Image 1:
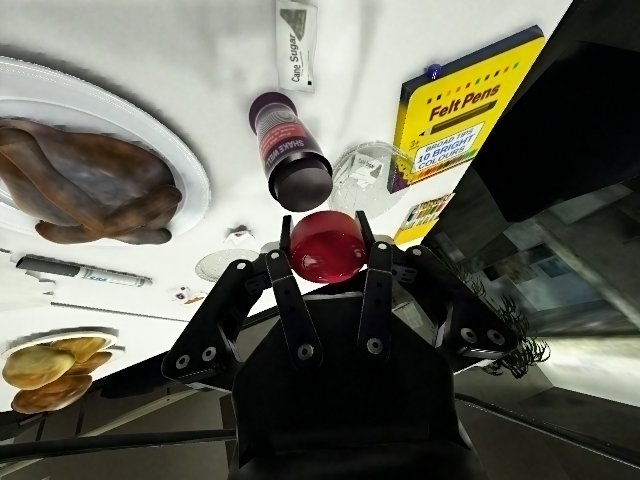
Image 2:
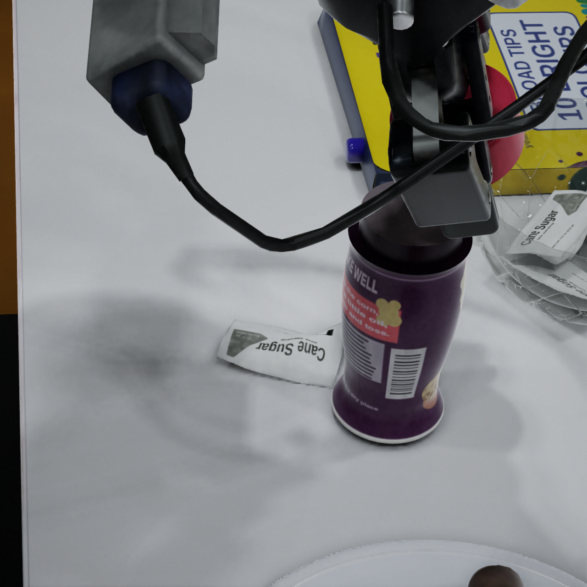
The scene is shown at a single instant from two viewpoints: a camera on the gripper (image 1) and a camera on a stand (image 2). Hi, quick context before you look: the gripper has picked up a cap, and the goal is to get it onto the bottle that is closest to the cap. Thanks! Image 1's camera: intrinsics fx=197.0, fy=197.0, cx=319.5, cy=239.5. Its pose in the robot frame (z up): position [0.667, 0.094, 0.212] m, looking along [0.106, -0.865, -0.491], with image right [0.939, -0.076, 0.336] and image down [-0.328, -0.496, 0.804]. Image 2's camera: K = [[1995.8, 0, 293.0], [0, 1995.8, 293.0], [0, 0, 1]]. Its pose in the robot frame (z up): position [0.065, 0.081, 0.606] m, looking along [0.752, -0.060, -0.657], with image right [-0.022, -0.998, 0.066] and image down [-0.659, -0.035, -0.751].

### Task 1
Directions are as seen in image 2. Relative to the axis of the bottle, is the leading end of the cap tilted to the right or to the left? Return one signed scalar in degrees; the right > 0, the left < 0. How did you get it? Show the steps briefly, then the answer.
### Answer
Leading end at [461, 143]
10 mm back along its center line: [457, 127]
If it were straight, that would be at [464, 122]
The difference has a component of 6.7 px to the left
At about 2.6 px/mm, that's 6.7 / 2.6 = 2.6 mm
Its tail end leans asin(2.6 / 10) = 15° that way, so its leading end points to the right
=> +15

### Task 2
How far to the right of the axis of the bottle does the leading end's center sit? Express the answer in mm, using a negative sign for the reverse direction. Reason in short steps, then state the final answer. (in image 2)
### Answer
Leading end at [461, 143], bottle at [413, 212]
Gap along the axis ≈ 33.6 mm
Pushed straight on, it lands at [451, 210]
Its miss has a component of 37.2 px to the right
Scale that way ≈ 2.51 px/mm
Offset = 37.2 / 2.51 = 14.8 mm
=> +14.8

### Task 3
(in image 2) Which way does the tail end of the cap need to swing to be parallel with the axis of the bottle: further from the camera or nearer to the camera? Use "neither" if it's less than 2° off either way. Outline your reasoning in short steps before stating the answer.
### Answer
Leading end at [461, 143]
10 mm back along its center line: [457, 127]
If it were straight, that would be at [464, 122]
The difference has a component of 4.3 px nearer to the camera
At about 1.52 px/mm, that's 4.3 / 1.52 = 2.8 mm
Its tail end leans asin(2.8 / 10) = 16° that way, so its leading end points further from the camera
=> Further

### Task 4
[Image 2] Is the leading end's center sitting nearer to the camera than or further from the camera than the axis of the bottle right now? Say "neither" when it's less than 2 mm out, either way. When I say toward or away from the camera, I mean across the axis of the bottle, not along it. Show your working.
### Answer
Image 2: leading end at [461, 143], bottle at [413, 212]
Image 1: leading end at [325, 239], bottle at [306, 192]
Let g be the gap along the axis, d the offset away from image 2's camera, and s the offset to the right in image 2
s ≈ 14.8 mm
In image 2 it looks 29.0 mm out along the axis: 0.78 g + 0.62 d - 0.01 s = 29.0
In image 1 it looks -0.5 mm across the axis (right is positive): 0.95 d - 0.32 s = -0.5
Solving: g = 33.8 mm, d = 4.5 mm
=> Further
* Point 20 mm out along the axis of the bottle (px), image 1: [315, 212]
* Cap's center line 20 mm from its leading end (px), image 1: [328, 259]
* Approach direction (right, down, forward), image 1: [-0.34, -0.80, 0.49]
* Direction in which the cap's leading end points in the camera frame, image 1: [-0.06, -0.67, 0.74]
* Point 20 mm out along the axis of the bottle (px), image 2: [418, 172]
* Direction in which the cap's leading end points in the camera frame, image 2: [0.23, 0.55, 0.80]
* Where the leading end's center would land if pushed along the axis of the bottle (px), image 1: [311, 205]

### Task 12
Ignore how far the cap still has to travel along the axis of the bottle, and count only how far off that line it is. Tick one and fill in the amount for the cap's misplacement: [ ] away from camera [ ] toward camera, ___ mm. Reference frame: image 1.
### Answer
Away from camera, 15.5 mm

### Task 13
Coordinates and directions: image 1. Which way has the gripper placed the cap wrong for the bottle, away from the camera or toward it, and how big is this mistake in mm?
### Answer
Away from the camera, 15.5 mm.

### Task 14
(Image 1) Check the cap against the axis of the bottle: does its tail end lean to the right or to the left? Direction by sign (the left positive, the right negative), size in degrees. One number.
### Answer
+11

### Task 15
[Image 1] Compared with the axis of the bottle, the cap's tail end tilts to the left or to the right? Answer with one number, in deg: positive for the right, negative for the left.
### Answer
-11
